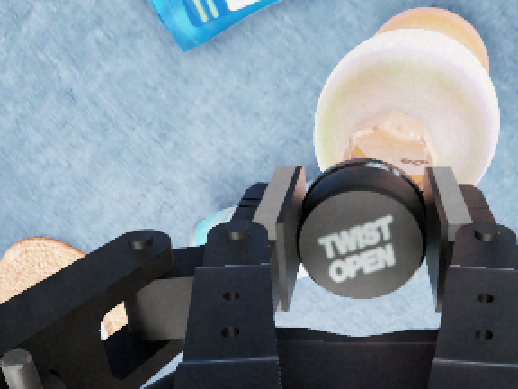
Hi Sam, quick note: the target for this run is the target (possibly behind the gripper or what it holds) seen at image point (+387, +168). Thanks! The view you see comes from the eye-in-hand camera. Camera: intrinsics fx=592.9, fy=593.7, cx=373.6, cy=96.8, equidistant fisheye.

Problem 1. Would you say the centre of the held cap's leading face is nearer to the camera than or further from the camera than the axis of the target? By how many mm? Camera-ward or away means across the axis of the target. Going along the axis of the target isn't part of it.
Further, 9.2 mm

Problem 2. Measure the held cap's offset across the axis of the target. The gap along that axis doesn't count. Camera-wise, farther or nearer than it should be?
Farther

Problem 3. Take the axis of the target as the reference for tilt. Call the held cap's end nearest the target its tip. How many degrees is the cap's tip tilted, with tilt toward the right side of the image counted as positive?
-7°
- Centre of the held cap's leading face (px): (364, 217)
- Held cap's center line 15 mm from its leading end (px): (362, 244)
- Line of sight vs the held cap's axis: 25°
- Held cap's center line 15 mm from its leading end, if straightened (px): (354, 243)
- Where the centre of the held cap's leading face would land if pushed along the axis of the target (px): (372, 195)
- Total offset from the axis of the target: 9.3 mm
